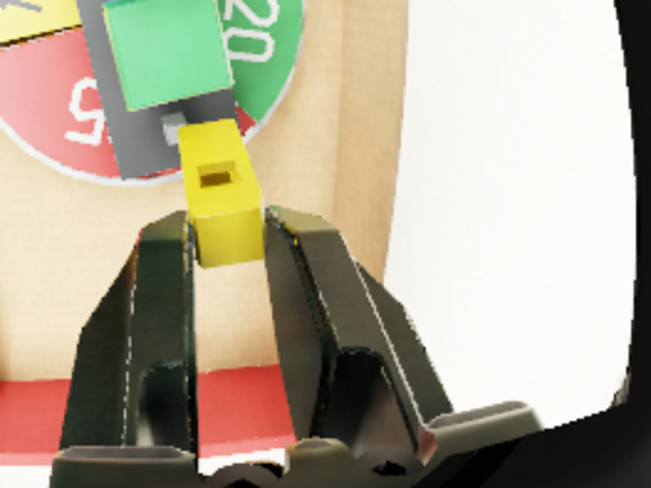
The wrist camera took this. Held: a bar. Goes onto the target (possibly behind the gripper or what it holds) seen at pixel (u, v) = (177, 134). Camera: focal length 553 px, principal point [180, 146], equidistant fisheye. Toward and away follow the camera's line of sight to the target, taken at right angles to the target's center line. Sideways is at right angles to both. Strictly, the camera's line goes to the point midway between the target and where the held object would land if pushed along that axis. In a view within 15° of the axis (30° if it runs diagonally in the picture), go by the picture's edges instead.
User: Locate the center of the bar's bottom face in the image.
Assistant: [209, 148]

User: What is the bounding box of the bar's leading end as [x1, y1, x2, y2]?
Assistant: [176, 117, 240, 177]

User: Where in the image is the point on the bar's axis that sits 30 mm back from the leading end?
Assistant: [225, 214]

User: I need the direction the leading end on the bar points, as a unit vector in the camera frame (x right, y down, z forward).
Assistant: [-0.06, -0.43, 0.90]

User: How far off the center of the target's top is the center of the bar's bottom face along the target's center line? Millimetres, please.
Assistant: Can't tell exactly at this size: probably 15 to 32 mm. A closer look would settle it.

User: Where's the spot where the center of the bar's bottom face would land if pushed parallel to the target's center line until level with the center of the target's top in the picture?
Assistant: [196, 126]

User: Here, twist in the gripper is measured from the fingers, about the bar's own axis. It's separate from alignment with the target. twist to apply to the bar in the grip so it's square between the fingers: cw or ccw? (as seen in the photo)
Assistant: cw

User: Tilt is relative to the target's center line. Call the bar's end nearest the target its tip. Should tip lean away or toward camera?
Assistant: away

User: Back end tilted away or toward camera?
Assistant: away

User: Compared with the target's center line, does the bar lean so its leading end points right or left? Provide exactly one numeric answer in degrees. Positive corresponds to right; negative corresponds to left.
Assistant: +7.0

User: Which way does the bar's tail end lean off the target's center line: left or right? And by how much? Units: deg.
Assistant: Left, 7.0°
